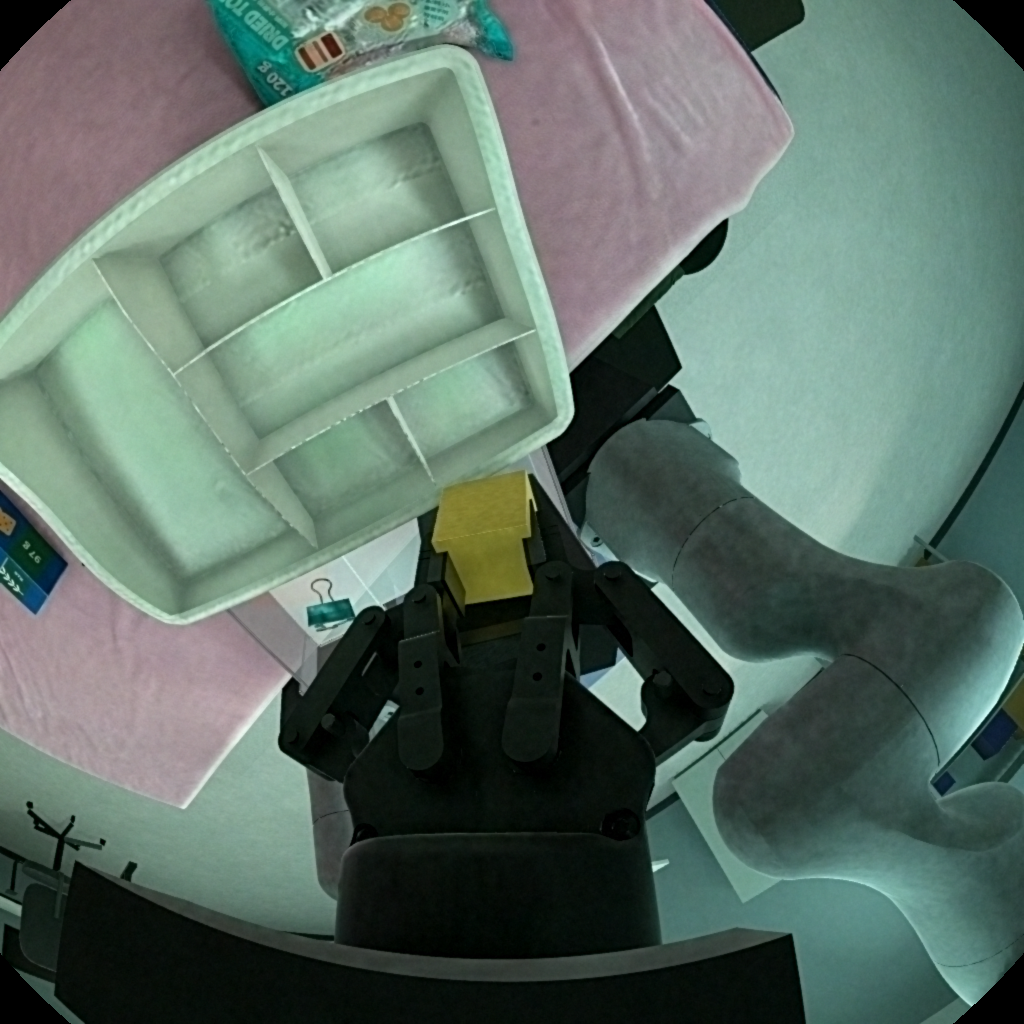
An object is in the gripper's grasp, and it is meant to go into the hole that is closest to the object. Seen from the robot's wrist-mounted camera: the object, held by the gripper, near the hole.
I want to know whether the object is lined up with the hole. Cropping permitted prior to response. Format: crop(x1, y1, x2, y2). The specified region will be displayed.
crop(360, 440, 610, 690)
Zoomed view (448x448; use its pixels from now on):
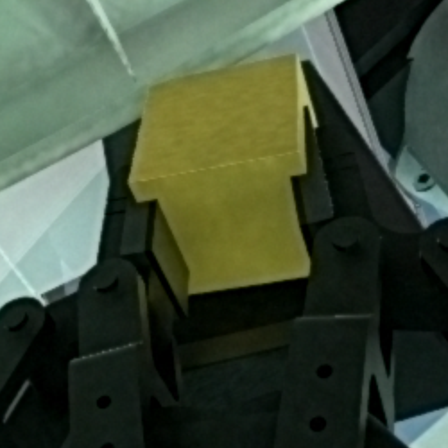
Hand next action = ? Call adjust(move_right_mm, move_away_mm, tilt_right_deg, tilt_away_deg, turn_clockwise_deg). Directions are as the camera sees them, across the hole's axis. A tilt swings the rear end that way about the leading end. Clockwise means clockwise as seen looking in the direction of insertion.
adjust(-6.5, -3.6, 11, 4, -17)
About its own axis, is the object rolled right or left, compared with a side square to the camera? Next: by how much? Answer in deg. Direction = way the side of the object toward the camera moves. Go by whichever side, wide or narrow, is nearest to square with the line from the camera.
15° left
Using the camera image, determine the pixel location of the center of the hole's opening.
(236, 276)
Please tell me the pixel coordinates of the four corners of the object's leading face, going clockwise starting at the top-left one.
(194, 191), (329, 167), (335, 272), (182, 296)
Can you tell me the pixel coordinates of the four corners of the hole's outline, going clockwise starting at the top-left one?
(150, 244), (289, 215), (333, 309), (175, 346)
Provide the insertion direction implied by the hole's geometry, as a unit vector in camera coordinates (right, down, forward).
[0.06, 0.84, 0.53]
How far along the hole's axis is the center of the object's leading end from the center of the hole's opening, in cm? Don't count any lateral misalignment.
1.1 cm
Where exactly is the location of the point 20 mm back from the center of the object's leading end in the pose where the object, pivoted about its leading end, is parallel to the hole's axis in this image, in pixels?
(252, 159)
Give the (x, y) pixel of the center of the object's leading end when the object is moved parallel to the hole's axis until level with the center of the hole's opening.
(262, 263)
